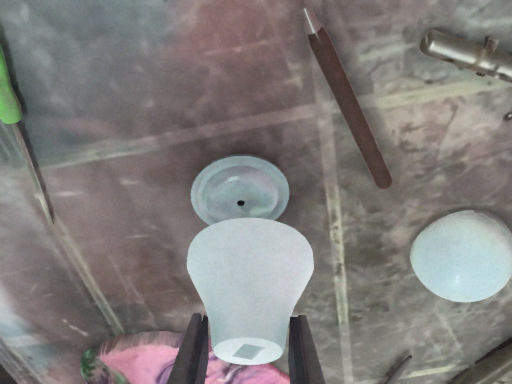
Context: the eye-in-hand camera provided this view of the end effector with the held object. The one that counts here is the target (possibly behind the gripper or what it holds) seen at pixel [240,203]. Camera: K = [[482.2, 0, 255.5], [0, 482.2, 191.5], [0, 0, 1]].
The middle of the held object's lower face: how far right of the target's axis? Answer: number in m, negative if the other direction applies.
0.0028

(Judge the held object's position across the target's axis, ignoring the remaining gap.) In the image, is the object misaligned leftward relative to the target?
No

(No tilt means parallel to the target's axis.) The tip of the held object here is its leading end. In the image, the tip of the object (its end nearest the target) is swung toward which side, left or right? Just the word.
right

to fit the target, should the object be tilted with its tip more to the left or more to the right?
left

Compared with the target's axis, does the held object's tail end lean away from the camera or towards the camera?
Away

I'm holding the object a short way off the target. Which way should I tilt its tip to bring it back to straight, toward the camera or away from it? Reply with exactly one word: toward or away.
away

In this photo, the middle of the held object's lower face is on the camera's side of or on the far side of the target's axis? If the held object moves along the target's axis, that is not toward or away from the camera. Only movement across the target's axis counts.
Far side

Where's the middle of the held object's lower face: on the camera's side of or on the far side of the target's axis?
Far side
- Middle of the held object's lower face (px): (250, 254)
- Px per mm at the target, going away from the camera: 1.5
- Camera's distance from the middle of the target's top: 24.4 cm
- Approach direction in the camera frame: [-0.07, -0.62, 0.78]
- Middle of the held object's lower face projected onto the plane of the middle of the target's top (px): (247, 214)
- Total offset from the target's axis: 0.0081 m
